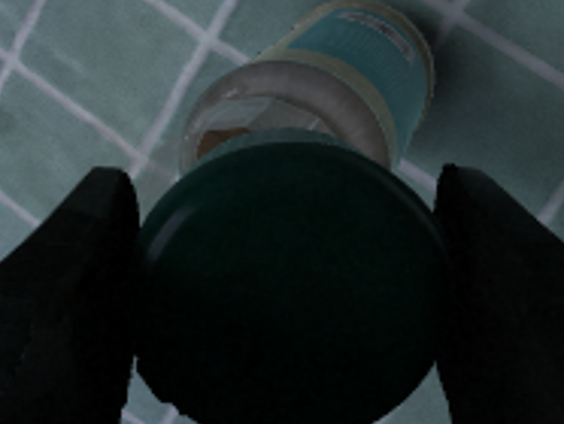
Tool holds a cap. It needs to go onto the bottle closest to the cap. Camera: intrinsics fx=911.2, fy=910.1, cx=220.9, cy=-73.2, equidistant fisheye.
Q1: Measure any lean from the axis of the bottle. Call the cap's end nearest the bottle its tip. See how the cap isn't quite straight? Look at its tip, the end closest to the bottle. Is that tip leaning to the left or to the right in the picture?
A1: Left

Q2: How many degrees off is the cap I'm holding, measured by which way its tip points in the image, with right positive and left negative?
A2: -15°

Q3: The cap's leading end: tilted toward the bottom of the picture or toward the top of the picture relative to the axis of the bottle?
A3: down

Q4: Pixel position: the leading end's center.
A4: (284, 248)

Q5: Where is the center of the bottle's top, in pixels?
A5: (235, 221)

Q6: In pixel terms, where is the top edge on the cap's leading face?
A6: (287, 126)

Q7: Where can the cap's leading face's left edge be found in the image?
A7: (158, 241)

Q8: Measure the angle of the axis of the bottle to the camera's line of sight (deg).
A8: 29

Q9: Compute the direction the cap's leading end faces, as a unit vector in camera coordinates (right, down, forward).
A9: [0.07, 0.03, 1.00]

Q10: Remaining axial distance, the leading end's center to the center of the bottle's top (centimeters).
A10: 0.81 cm

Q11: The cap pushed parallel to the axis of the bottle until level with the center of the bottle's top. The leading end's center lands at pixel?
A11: (299, 225)
